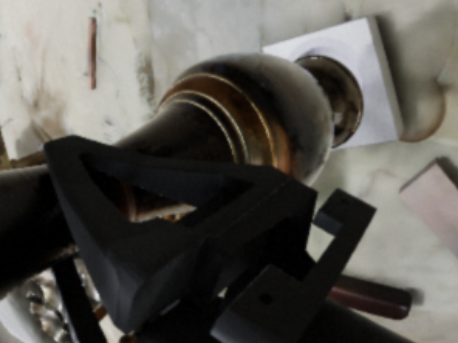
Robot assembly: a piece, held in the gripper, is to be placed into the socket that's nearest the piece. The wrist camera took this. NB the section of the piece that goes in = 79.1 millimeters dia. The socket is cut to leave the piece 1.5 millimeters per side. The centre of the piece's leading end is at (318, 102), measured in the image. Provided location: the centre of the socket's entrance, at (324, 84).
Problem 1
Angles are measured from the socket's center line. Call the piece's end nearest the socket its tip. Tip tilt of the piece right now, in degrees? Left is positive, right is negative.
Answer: -4°
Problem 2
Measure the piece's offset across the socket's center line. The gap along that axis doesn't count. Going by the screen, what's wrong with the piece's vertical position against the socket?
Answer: It's high
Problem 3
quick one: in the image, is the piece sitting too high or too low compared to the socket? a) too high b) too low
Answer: a
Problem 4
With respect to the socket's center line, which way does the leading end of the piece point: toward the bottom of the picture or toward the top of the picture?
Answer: down
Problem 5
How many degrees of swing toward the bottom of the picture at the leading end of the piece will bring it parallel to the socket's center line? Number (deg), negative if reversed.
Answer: -5
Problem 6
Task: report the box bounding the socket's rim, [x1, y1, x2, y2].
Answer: [290, 46, 361, 120]
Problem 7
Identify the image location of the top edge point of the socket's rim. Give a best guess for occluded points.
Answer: (326, 46)
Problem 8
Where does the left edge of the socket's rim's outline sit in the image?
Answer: (290, 79)
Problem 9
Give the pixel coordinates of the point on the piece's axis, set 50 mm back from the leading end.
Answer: (290, 114)
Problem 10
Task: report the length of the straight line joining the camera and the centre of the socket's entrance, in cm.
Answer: 42.2 cm
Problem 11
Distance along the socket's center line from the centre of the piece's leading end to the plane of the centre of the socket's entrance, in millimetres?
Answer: Can't tell exactly from this far: probably 71 to 114 mm. A closer look would help.
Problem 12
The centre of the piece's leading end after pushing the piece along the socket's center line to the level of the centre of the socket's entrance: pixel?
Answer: (349, 76)
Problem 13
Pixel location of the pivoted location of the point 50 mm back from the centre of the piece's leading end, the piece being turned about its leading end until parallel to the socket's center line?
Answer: (294, 121)
